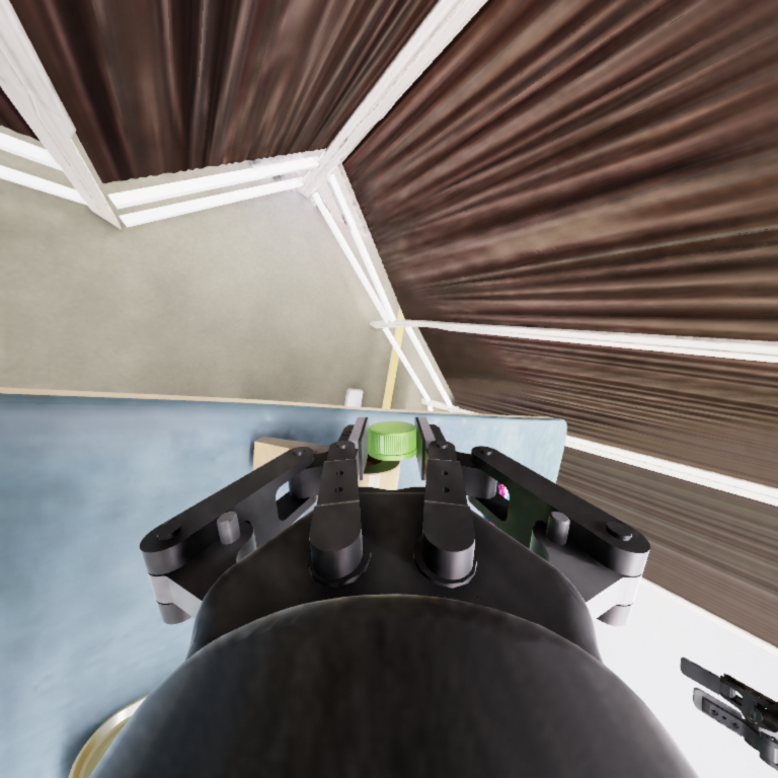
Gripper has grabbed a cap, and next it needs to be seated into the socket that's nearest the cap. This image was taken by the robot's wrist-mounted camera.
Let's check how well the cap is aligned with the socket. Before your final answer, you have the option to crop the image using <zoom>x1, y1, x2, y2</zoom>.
<zoom>260, 370, 480, 590</zoom>
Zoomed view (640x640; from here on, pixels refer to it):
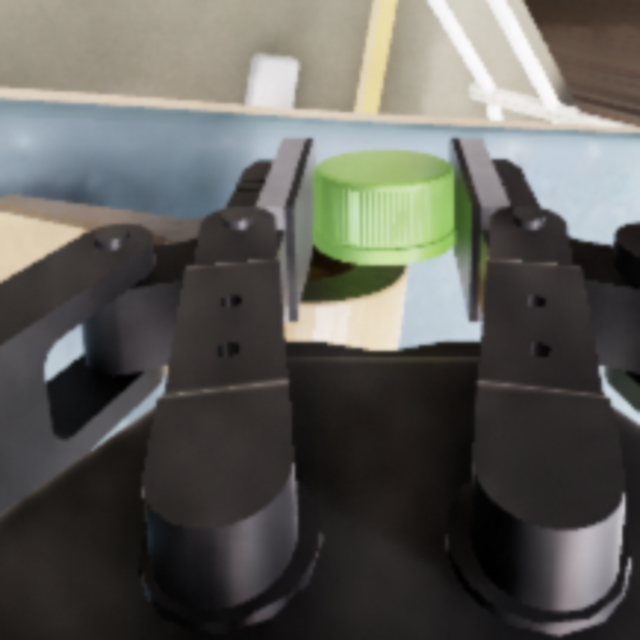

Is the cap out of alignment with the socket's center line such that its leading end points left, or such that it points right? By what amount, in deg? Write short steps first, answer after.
Leading end at (384, 237)
10 mm back along its center line: (384, 191)
If it were straight, that would be at (390, 192)
The difference has a component of 6.1 px left
At about 4.74 px/mm, that's 6.1 / 4.74 = 1.3 mm
Its back end leans asin(1.3 / 10) = 7° that way, so its leading end points right
So: Right, 7°

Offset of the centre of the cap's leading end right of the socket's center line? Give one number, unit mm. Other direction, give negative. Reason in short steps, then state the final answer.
Leading end at (384, 237), socket at (289, 248)
Gap along the axis ≈ 5.1 mm
Pushed straight in, it lands at (381, 260)
Its miss has a component of 93.0 px right
Scale that way ≈ 4.69 px/mm
Offset = 93.0 / 4.69 = 19.8 mm
So: 19.8

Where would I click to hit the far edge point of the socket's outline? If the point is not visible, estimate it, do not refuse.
(296, 223)

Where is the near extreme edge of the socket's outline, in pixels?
(280, 278)

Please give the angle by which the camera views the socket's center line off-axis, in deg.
68°

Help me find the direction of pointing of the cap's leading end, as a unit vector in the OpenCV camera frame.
[0.01, 0.99, 0.11]

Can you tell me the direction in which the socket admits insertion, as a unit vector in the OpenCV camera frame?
[-0.12, 0.99, 0.11]

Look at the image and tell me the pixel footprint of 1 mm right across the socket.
4.7

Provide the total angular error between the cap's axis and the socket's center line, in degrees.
7°
